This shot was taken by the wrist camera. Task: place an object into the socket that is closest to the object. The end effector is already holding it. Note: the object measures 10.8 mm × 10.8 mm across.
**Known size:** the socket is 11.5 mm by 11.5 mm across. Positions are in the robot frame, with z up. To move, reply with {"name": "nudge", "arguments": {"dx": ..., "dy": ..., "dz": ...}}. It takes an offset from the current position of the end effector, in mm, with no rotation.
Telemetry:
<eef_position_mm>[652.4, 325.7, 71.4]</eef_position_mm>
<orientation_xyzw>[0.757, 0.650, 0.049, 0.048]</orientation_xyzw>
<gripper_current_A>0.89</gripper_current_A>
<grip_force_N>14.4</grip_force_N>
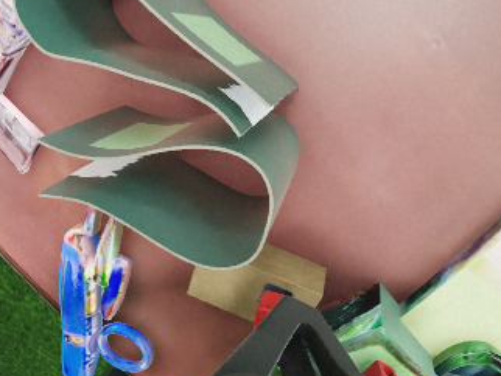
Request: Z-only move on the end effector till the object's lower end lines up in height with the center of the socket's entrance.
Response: {"name": "nudge", "arguments": {"dx": 0.0, "dy": 0.0, "dz": -8.0}}

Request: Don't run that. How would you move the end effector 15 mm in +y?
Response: {"name": "nudge", "arguments": {"dx": 0.0, "dy": 15.0, "dz": 0.0}}
